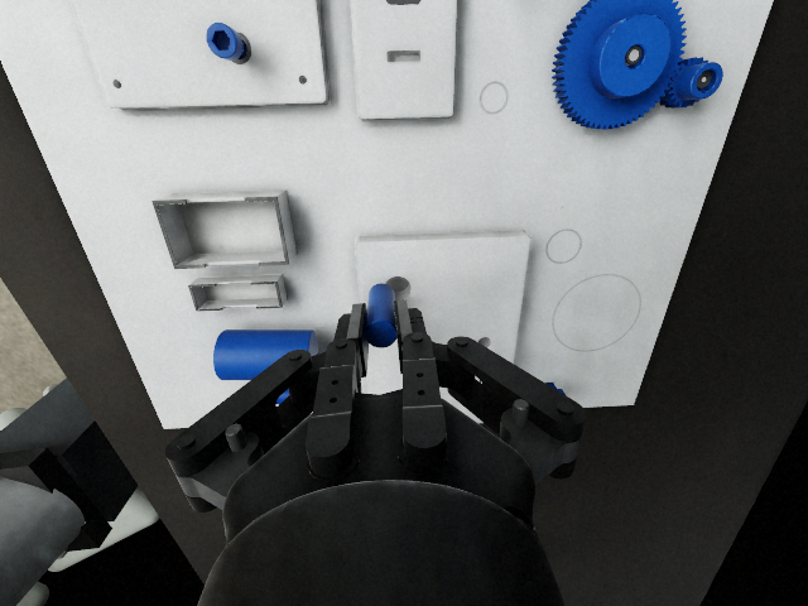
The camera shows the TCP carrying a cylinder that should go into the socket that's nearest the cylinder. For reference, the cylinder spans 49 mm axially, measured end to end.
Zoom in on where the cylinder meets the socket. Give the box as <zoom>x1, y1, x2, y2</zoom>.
<zoom>310, 260, 440, 390</zoom>
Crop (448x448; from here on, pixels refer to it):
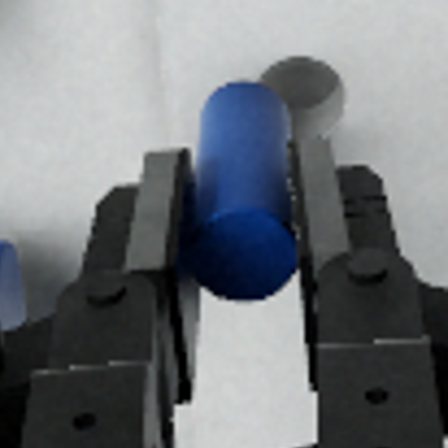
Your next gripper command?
Move the cylinder 10 mm right and 3 mm closer to the camera. Then slide it straight in.
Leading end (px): (244, 120)
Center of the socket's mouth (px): (299, 99)
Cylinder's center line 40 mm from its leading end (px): (244, 227)
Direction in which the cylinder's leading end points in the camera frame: [-0.05, -0.43, 0.90]
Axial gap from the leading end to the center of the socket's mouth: 3 mm
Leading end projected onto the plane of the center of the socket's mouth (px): (244, 114)
